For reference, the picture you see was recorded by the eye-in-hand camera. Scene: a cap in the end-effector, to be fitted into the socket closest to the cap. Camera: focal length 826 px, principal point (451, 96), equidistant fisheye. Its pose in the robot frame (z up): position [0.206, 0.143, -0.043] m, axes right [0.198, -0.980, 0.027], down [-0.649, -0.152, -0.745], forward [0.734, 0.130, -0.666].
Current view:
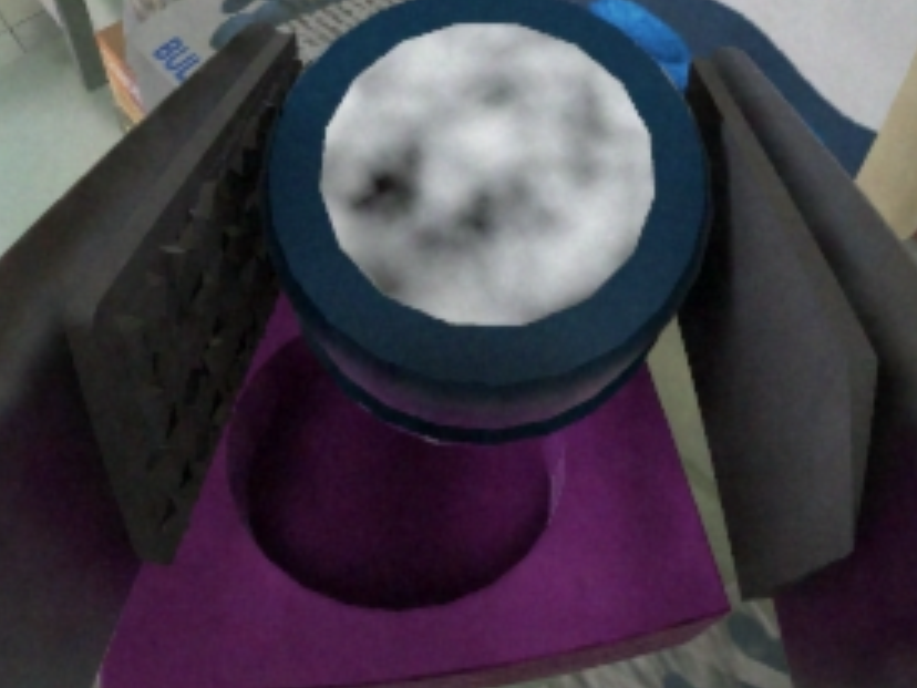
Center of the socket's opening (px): (394, 446)
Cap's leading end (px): (481, 258)
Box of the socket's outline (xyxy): [225, 306, 565, 611]
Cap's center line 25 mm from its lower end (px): (488, 162)
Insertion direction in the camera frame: [-0.03, 0.75, 0.67]
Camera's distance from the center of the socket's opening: 10.9 cm
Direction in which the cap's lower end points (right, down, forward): [0.01, 0.50, 0.87]
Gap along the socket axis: 26.9 mm
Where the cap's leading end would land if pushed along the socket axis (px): (470, 376)
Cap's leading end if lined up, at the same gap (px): (387, 341)
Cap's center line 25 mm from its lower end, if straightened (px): (495, 87)

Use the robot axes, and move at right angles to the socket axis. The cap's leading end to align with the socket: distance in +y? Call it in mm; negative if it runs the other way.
7.5

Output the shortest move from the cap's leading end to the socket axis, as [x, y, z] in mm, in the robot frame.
[-12.6, 7.5, 0.0]

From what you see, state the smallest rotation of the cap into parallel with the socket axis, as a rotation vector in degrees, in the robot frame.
[-2, 18, 0]

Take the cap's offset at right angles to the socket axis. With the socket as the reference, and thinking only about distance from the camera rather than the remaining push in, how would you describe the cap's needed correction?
Closer to the camera

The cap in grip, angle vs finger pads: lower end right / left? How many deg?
Left, 1°

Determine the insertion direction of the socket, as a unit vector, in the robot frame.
[0.00, 0.00, -1.00]

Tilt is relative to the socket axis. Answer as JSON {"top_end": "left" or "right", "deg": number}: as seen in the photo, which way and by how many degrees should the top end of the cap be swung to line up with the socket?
{"top_end": "right", "deg": 2}

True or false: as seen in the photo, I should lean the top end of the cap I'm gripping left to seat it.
False

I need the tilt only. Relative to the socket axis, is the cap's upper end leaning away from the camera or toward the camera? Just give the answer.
Toward

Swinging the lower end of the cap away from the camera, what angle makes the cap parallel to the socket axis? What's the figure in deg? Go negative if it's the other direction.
-18

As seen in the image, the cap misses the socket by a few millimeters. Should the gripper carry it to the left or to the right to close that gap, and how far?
To the left, 9.7 mm
